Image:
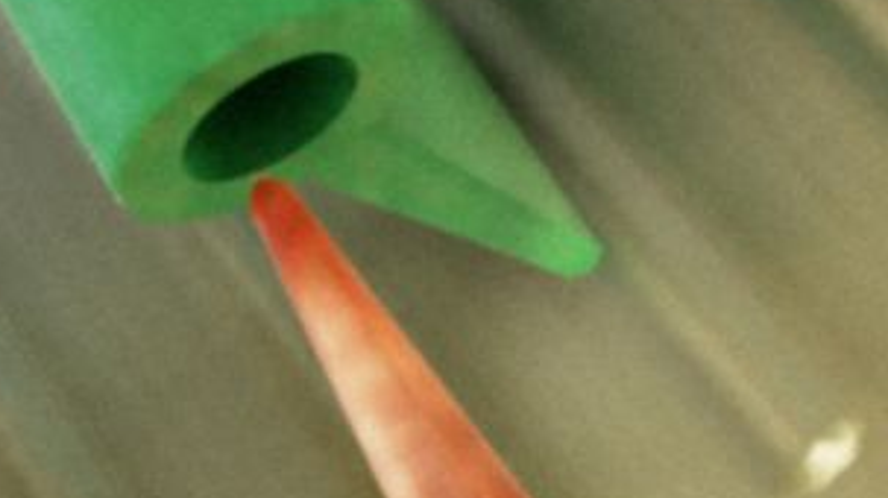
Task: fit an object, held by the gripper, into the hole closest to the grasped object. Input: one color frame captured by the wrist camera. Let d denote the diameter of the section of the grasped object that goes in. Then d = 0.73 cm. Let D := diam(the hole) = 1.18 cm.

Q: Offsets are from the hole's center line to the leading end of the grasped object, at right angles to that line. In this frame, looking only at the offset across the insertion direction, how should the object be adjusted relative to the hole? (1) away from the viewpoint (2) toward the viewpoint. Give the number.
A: 2

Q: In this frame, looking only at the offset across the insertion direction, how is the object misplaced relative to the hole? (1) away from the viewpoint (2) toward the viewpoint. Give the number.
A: 1

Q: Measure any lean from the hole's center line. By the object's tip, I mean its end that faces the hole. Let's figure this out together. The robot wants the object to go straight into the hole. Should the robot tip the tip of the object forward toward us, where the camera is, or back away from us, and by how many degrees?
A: Forward toward us, 22 degrees.

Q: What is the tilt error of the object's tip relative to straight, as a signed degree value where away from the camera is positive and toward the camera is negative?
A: +22°

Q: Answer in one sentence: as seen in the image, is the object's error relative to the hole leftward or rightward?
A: Its error is leftward.
